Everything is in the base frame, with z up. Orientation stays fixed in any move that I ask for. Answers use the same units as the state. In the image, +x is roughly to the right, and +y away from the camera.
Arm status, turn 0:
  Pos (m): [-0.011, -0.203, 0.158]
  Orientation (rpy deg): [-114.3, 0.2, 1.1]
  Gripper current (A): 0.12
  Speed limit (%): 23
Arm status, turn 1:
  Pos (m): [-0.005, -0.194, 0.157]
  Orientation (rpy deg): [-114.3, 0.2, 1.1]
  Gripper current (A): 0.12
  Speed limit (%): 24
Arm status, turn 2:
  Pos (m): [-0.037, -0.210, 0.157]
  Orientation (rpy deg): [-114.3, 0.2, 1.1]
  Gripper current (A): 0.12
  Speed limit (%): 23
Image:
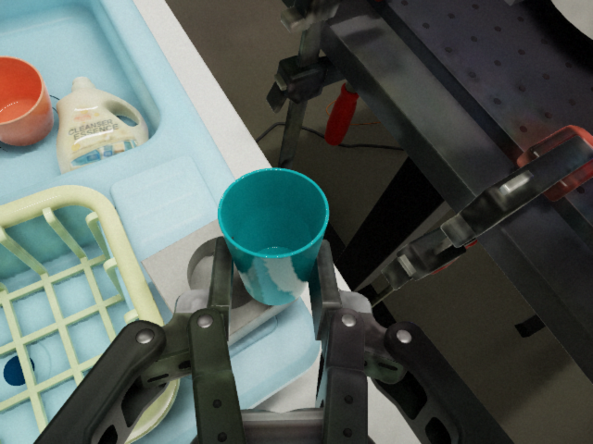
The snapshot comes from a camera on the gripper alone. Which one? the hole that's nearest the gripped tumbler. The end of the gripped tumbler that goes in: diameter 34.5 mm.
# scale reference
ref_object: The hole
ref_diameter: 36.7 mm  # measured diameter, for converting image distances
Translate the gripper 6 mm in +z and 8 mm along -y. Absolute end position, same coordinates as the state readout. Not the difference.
[-0.037, -0.218, 0.163]
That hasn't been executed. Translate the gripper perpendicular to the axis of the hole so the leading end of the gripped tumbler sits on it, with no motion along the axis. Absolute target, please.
[-0.060, -0.207, 0.157]
